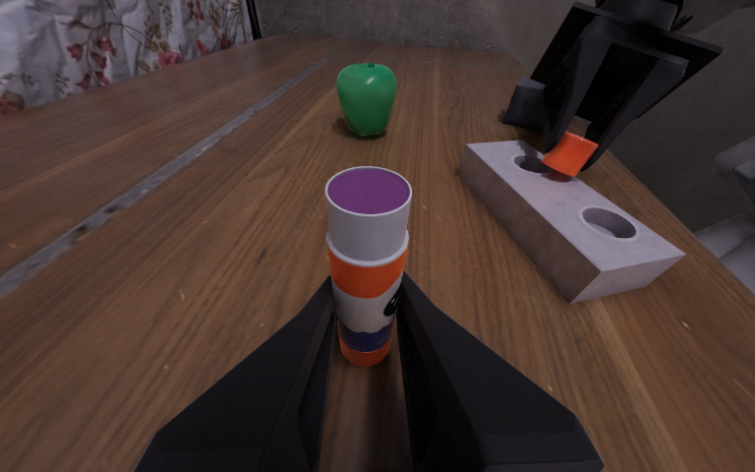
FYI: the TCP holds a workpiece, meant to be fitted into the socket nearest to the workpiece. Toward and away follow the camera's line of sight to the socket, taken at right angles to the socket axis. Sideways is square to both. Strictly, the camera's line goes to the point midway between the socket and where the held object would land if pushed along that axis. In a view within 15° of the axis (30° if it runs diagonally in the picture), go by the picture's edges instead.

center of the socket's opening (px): (532, 163)
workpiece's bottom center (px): (557, 168)
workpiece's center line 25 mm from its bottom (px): (580, 137)
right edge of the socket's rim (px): (551, 169)
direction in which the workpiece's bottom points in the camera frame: [-0.31, 0.77, 0.55]
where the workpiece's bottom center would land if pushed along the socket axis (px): (554, 174)
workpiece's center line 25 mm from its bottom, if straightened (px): (575, 137)
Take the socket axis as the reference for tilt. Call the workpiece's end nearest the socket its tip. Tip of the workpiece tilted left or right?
Left
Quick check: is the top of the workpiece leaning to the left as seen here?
No.
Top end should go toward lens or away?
toward
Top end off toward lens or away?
away
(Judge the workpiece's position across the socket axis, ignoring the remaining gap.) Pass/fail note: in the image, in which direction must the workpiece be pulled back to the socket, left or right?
Left
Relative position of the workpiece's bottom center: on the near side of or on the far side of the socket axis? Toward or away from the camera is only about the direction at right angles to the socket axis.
near side
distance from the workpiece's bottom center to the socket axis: 0.0196 m
